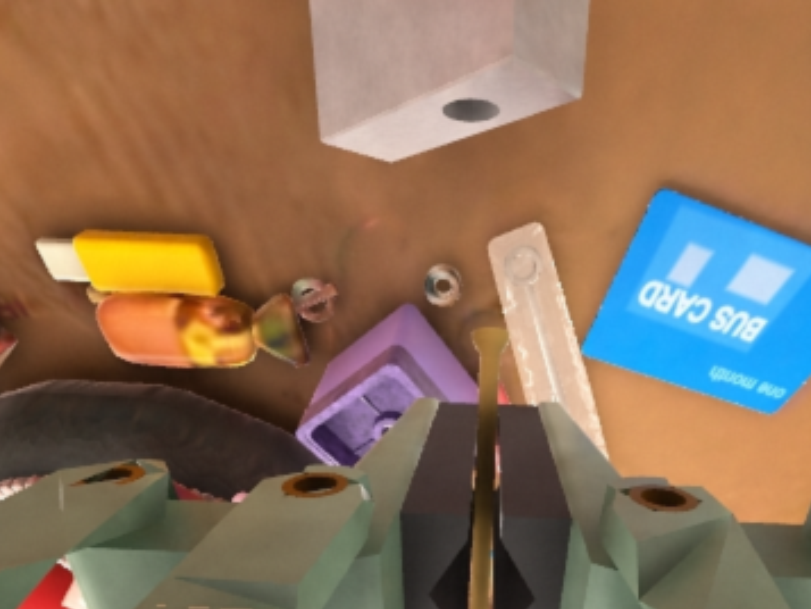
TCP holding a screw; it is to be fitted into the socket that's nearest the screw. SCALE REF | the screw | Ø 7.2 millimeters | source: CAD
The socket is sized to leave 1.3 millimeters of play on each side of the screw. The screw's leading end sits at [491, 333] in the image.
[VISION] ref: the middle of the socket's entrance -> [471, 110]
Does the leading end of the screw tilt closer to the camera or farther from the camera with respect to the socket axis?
farther
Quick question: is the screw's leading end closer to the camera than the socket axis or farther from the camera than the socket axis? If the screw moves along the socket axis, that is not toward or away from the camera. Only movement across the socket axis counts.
closer
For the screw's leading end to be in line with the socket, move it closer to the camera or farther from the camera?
farther
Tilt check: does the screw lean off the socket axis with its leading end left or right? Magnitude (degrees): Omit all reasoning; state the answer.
1° right
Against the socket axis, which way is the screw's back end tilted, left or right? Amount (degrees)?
1° left
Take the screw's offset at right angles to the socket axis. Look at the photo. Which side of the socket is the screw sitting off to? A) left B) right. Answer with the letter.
B
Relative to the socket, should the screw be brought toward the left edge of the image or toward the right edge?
It should be brought toward the left edge.
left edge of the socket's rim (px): [442, 110]
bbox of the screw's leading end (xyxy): [472, 327, 509, 338]
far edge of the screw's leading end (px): [490, 338]
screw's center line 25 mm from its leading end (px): [485, 465]
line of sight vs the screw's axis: 74°
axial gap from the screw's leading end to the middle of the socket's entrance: 35.1 mm
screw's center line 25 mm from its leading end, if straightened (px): [487, 462]
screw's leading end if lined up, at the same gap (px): [468, 332]
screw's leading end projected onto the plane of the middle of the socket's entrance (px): [497, 103]
